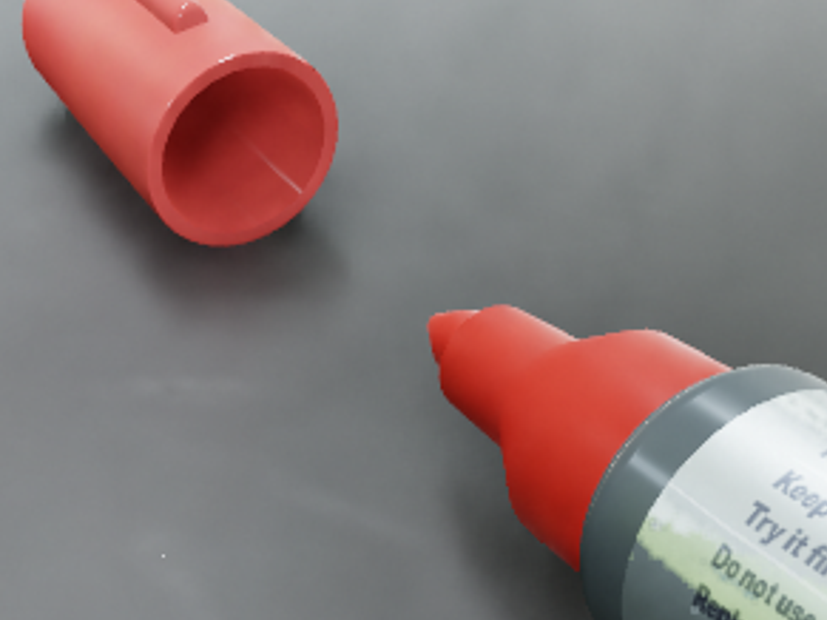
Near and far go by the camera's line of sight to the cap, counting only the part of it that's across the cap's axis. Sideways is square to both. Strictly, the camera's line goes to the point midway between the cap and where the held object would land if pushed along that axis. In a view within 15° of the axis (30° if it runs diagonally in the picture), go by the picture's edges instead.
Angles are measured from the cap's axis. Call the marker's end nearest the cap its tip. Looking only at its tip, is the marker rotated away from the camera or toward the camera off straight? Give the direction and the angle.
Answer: Away from the camera, 5.1°
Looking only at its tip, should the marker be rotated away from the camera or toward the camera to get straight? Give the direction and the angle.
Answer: Toward the camera, 5.1°
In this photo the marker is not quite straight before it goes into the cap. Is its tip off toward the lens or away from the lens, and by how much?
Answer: Away from the lens, 5.1°
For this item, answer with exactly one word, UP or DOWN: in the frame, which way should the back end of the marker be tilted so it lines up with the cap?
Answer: DOWN
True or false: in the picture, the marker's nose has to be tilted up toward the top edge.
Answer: True
